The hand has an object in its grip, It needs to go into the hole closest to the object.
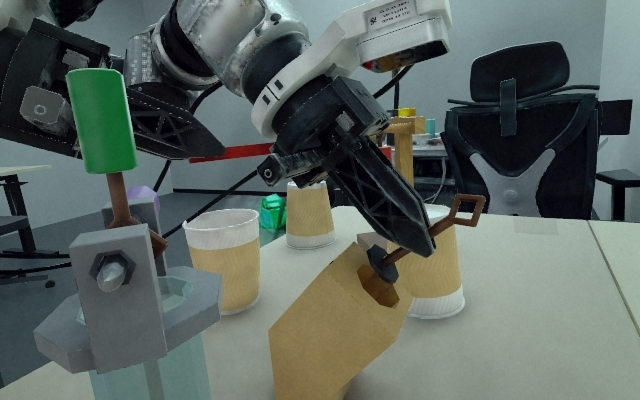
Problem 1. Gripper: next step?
Tilt the object's back end 11° toward the top of the picture, pivoting on its leading end. Move the object 7.3 mm toward the bottom of the picture and 6.0 mm toward the viewer. Then guide it straight in.
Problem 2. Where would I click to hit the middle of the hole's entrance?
(378, 285)
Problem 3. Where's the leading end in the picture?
(381, 265)
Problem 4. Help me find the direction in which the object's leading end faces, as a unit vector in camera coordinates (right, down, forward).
[-0.69, 0.57, 0.45]
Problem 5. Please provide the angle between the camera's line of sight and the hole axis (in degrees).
62°
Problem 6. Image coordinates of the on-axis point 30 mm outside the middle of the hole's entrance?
(413, 251)
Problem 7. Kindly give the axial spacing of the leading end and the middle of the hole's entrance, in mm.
7.6 mm
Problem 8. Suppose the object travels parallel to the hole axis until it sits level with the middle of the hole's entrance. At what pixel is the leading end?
(372, 273)
